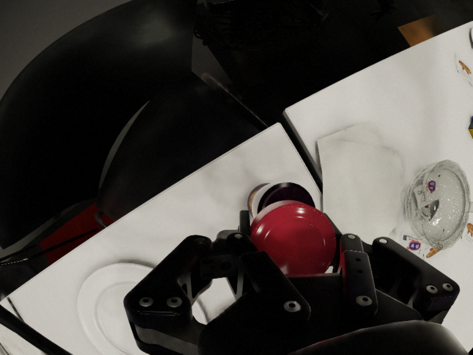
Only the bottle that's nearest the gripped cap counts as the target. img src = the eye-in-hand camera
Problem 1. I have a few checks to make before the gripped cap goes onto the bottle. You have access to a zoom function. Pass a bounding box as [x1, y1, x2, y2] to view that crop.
[170, 150, 330, 310]
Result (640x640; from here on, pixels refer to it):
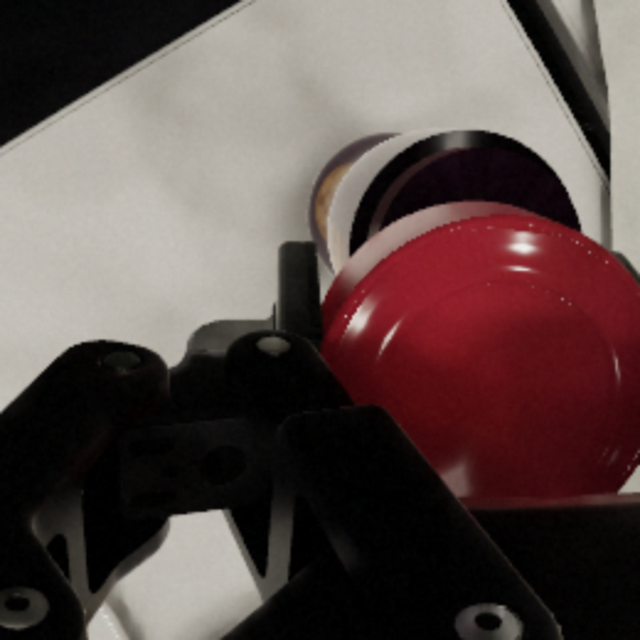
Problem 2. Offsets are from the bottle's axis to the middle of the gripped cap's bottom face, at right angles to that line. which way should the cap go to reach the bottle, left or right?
right
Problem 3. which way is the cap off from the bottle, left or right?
left
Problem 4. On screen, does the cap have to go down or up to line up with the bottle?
Up
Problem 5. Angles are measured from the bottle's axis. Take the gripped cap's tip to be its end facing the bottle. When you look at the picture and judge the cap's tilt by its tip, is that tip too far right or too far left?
The tip is too far right.
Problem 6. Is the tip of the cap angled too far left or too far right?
Too far right
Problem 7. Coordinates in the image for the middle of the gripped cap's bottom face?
(468, 358)
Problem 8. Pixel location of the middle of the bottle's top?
(482, 256)
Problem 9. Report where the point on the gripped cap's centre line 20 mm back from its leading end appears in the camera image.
(494, 394)
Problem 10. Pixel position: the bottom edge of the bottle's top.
(480, 364)
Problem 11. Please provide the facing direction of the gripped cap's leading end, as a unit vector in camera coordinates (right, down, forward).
[0.02, 0.00, 1.00]
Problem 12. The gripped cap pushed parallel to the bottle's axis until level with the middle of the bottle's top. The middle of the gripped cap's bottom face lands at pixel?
(422, 317)
